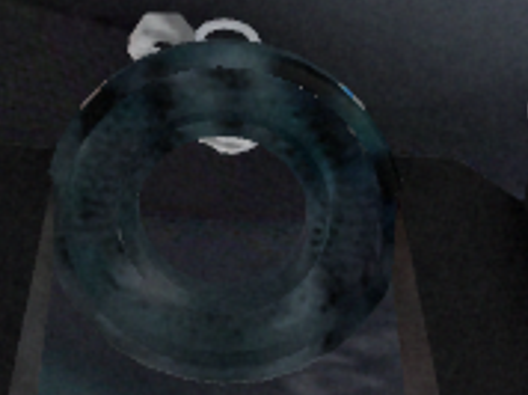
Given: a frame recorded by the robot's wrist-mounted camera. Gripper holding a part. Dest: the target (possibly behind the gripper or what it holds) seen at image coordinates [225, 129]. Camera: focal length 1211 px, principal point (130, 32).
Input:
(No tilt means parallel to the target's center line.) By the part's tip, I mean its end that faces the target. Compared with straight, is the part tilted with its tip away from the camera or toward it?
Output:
It's tilted with its tip away from the camera.
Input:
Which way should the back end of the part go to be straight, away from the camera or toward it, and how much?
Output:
Away from the camera, 26 degrees.
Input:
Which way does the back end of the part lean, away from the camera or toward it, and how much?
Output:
Toward the camera, 26 degrees.
